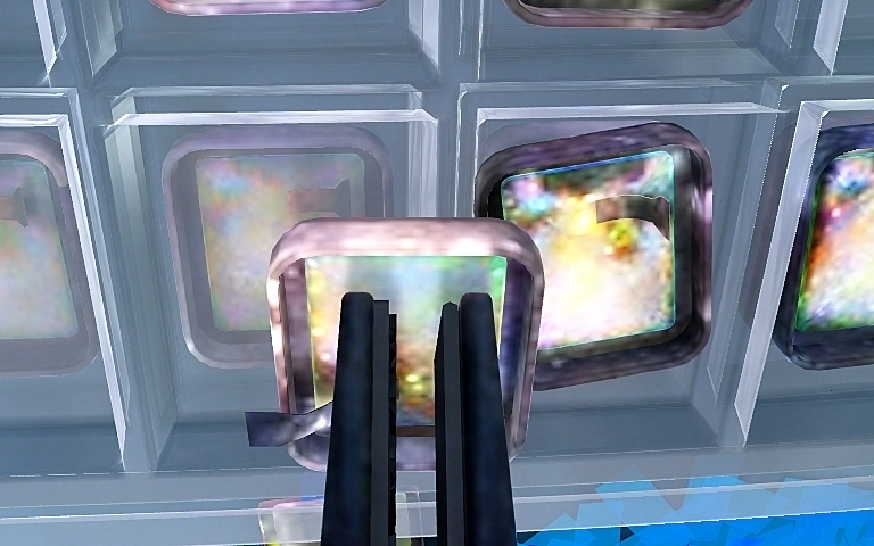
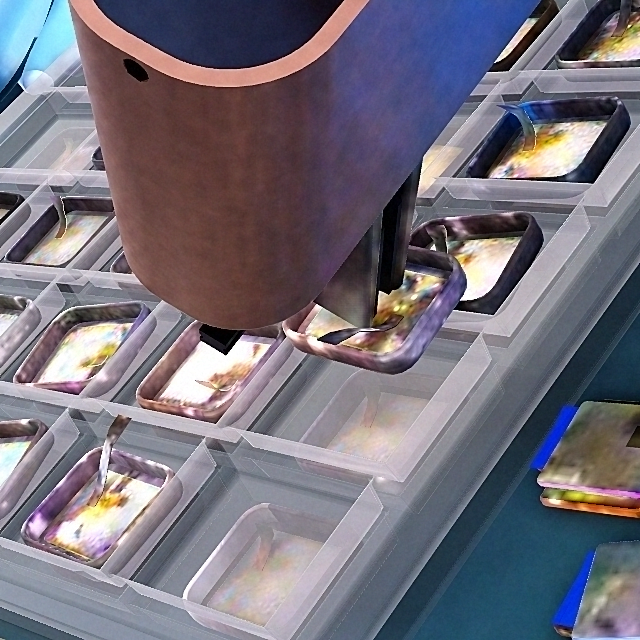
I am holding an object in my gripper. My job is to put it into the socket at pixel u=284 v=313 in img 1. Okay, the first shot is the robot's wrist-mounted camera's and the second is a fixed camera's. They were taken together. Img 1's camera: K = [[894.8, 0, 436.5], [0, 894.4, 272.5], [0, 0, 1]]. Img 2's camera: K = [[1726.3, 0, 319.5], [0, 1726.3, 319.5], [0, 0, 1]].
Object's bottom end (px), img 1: x=405, y=332
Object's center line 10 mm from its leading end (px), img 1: x=406, y=376
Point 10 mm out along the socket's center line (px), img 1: x=280, y=347
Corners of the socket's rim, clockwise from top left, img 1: x=95, y=123, x=440, y=120, x=431, y=463, x=153, y=475
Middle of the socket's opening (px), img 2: x=352, y=378
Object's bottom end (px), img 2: x=380, y=314
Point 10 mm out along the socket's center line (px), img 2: x=335, y=354
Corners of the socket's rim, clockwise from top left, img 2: x=325, y=307, x=484, y=327, x=383, y=461, x=227, y=427
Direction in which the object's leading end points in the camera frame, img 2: [0.41, 0.65, 0.64]
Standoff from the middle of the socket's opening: 6 mm
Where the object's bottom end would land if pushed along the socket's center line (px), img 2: x=391, y=330
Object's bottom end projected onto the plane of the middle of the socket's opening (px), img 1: x=403, y=312
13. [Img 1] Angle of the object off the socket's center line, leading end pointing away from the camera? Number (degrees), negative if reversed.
-8
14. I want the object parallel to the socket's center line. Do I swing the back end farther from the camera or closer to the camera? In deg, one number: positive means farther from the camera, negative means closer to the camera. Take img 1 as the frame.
-8
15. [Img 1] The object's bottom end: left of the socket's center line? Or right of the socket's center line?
Right
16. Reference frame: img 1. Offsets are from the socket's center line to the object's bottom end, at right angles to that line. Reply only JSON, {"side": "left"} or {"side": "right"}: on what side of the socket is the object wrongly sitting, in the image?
{"side": "right"}
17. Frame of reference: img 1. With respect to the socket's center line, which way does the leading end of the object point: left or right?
Right
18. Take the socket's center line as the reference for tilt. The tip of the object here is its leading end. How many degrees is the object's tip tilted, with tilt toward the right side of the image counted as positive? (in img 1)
3°
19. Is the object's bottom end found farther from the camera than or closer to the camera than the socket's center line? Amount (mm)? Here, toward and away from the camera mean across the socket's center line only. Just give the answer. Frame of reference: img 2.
10 mm farther
